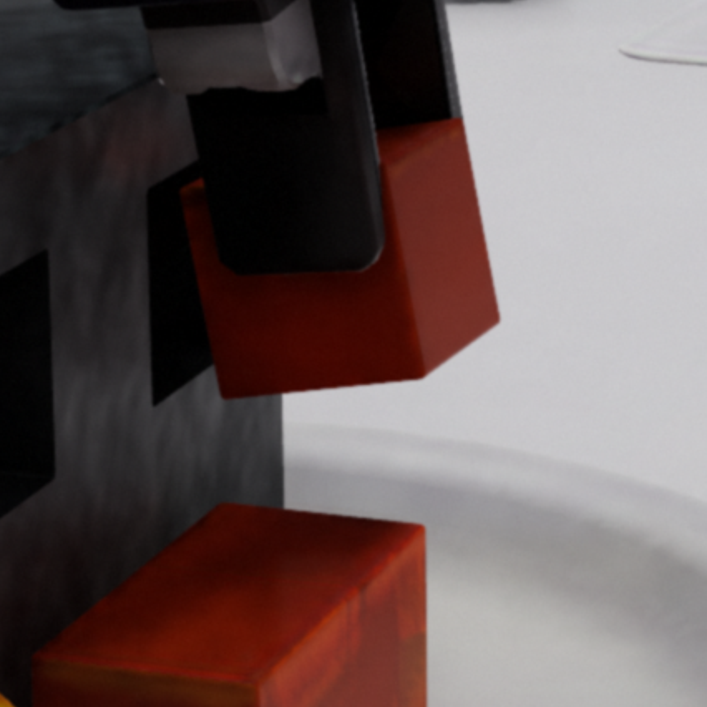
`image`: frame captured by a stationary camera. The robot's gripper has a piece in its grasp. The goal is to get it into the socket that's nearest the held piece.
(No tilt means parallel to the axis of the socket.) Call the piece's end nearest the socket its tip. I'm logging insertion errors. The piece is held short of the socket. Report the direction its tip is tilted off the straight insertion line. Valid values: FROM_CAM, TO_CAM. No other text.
FROM_CAM

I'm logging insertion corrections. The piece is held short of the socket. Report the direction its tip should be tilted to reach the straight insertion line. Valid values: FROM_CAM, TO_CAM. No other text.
TO_CAM

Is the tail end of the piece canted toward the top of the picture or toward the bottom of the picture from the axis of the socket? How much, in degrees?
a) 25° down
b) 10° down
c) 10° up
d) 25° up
c

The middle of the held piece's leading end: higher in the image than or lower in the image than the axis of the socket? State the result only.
higher

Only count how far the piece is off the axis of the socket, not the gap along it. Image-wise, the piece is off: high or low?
High

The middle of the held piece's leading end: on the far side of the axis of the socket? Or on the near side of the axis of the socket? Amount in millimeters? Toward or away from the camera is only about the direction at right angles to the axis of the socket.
2 mm to the near side

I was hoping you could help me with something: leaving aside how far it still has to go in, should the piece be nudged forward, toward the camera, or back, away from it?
back

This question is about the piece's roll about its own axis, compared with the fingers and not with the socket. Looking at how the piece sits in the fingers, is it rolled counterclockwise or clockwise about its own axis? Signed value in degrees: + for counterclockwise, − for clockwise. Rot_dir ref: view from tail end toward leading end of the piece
-9

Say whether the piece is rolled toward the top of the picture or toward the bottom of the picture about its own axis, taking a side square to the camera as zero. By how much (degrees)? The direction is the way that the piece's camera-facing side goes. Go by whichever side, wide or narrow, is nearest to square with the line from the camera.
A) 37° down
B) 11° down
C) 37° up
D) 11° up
B

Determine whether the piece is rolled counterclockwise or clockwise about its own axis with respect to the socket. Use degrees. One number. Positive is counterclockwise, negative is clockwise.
-1
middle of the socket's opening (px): (193, 270)
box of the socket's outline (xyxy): [146, 138, 238, 408]
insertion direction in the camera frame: [-0.94, -0.06, 0.33]
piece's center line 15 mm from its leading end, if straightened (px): (352, 277)
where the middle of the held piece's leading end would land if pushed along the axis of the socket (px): (187, 264)
